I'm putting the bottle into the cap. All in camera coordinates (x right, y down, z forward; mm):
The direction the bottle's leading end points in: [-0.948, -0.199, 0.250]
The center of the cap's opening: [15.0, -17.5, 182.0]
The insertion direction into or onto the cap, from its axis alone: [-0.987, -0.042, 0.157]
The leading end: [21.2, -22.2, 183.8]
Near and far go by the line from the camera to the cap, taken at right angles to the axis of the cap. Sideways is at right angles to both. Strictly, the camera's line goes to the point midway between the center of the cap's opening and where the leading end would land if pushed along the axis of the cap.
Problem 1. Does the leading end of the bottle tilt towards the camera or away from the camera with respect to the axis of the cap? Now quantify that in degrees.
Away, 7°
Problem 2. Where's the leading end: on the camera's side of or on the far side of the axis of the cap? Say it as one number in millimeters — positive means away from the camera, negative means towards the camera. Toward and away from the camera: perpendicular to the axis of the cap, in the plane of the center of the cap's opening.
3.3
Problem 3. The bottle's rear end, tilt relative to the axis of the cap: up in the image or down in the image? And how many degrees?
Down, 8°
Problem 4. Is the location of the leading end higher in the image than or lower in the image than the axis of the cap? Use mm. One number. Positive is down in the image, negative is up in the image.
-4.6
